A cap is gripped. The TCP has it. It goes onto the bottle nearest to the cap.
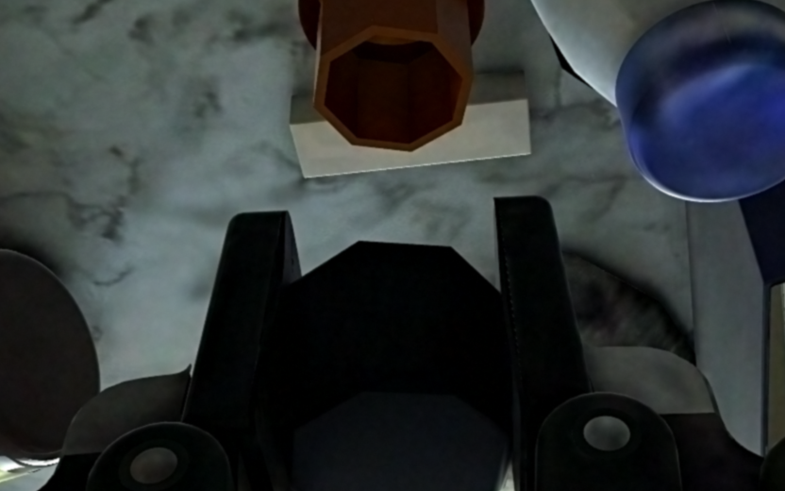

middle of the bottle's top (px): (393, 91)
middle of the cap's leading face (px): (394, 315)
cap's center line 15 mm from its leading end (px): (396, 413)
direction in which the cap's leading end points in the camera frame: [-0.06, -0.67, 0.74]
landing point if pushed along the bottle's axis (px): (391, 129)
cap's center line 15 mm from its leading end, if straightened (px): (395, 420)
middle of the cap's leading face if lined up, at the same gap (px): (395, 277)
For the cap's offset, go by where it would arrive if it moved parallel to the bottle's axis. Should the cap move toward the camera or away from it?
toward
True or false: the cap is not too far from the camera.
False
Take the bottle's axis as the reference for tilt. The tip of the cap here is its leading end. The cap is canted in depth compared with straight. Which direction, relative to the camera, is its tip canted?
Away from the camera
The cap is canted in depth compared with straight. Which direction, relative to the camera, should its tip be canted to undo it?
Toward the camera
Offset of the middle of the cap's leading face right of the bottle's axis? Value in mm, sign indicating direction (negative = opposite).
-0.3
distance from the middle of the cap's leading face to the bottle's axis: 6.6 mm
